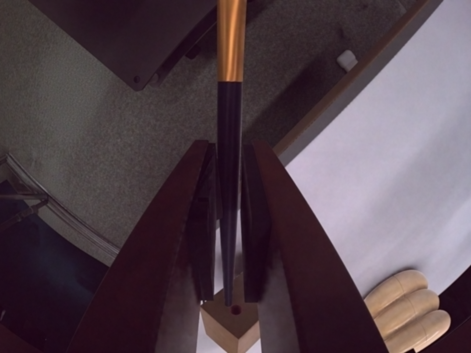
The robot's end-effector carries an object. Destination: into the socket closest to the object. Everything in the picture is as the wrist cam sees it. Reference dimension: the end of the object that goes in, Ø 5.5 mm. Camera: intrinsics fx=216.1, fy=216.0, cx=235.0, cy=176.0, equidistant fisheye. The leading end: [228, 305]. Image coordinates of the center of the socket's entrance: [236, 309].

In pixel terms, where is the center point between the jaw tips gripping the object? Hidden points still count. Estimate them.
[230, 180]

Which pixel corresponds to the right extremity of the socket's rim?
[242, 309]

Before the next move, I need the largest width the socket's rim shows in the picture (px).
12 px

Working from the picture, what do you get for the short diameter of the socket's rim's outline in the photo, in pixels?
10 px

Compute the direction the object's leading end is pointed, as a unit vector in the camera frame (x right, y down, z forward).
[-0.02, 0.90, 0.44]

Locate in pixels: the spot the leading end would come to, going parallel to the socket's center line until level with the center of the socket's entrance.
[228, 314]

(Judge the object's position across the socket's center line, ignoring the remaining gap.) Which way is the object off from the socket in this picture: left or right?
left

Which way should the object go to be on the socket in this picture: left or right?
right

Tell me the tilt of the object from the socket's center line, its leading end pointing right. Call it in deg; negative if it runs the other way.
0

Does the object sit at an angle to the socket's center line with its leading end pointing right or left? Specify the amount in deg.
0°

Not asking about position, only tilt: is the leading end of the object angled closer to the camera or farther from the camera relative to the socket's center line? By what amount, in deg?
closer, 1°

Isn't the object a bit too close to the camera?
Yes

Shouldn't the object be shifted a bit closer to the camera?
No
